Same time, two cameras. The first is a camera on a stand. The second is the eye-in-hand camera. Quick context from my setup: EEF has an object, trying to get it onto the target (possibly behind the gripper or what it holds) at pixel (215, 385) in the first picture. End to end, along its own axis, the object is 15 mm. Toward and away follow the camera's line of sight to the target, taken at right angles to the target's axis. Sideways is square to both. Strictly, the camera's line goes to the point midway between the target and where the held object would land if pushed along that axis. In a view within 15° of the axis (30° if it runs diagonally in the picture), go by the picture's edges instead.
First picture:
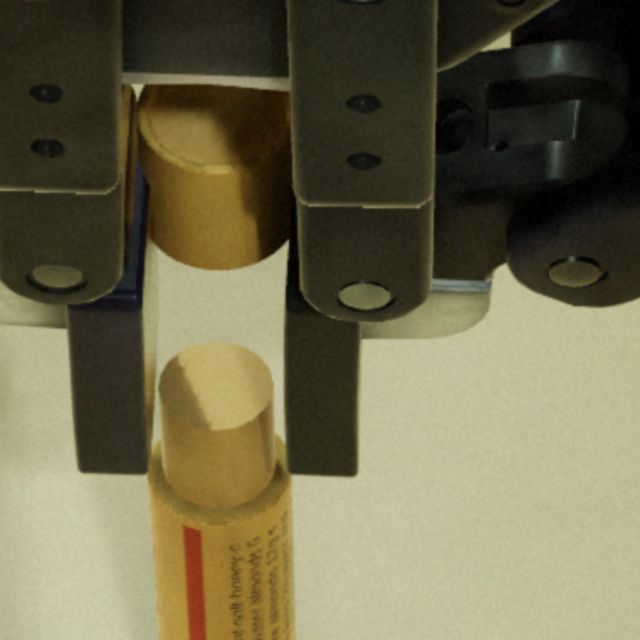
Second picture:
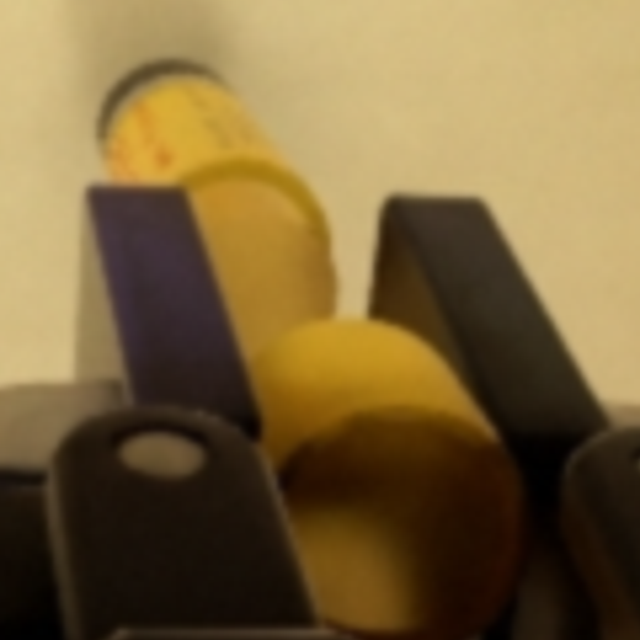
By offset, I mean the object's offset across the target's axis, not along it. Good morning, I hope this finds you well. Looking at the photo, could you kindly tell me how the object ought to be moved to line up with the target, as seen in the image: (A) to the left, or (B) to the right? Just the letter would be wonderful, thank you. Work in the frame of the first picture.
A
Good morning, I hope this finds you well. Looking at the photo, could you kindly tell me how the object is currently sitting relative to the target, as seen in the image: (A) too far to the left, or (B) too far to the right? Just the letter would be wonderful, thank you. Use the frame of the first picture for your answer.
B
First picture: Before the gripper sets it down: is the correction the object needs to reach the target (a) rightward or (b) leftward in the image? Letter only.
b
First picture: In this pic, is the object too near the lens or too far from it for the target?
Too near
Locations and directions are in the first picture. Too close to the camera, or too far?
Too close.
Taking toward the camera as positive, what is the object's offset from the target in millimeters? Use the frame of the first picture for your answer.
1.8 mm
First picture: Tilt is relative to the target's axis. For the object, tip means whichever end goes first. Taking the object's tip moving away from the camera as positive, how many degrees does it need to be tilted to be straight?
-3.7°
